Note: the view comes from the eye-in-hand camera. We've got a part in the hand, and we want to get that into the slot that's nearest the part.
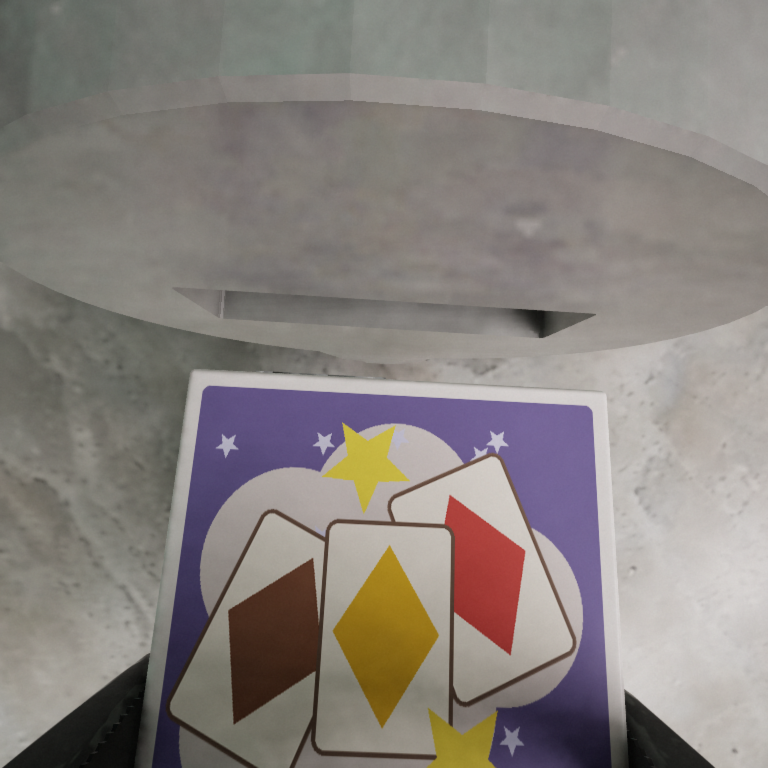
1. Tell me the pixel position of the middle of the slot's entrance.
[384, 316]
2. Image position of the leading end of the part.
[396, 389]
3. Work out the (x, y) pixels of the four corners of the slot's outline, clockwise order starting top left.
[169, 286], [598, 313], [542, 338], [219, 318]
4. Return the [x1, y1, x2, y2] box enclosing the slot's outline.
[169, 286, 598, 338]
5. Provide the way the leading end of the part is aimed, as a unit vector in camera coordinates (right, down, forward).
[0.05, -0.98, 0.21]
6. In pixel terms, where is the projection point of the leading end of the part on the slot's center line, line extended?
[380, 388]
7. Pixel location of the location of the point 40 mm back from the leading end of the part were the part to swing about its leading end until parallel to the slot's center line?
[381, 665]
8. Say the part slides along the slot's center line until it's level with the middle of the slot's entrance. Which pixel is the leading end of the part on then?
[400, 317]
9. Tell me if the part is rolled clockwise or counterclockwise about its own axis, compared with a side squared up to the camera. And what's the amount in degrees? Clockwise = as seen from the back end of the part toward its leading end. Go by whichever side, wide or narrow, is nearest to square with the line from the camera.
Clockwise, 2.8°
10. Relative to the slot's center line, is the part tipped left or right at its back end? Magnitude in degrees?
Right, 0.5°
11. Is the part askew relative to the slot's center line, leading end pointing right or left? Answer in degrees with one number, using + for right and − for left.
-0.5
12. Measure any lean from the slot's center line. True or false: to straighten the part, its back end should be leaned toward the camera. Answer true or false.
false
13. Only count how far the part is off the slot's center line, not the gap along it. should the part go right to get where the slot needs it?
no
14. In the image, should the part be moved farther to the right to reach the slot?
No
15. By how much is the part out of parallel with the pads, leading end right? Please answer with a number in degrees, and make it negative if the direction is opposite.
0.3
